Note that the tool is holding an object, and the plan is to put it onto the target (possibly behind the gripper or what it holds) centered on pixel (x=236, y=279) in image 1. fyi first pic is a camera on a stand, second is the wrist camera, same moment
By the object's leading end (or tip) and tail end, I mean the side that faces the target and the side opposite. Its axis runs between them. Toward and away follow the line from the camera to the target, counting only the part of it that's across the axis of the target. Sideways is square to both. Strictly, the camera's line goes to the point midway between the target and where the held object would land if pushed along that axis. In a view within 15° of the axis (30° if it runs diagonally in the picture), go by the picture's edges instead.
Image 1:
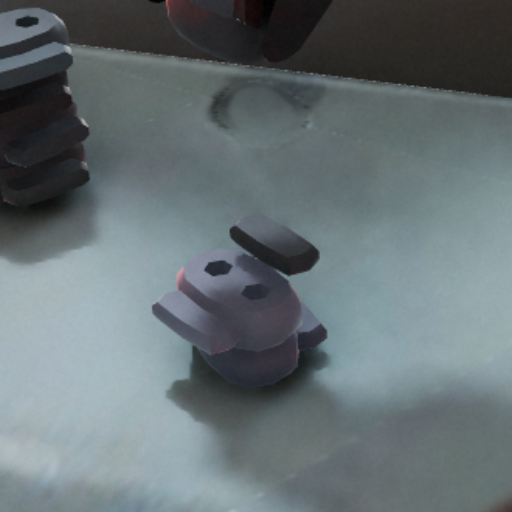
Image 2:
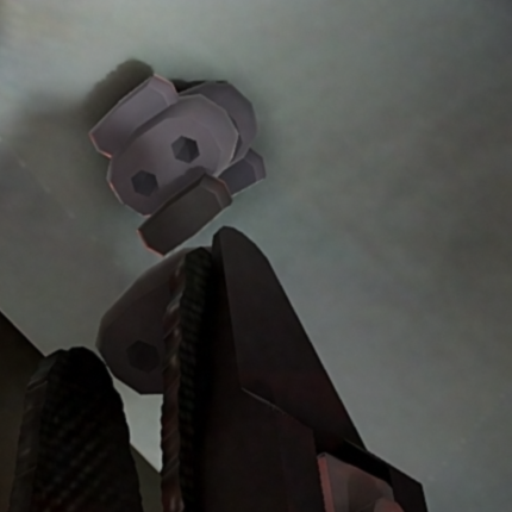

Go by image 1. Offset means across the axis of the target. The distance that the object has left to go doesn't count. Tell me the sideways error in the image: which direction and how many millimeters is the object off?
Right, 2.4 mm
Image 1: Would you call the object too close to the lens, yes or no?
No
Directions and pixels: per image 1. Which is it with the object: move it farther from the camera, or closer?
Move it closer to the camera, 12.7 mm.
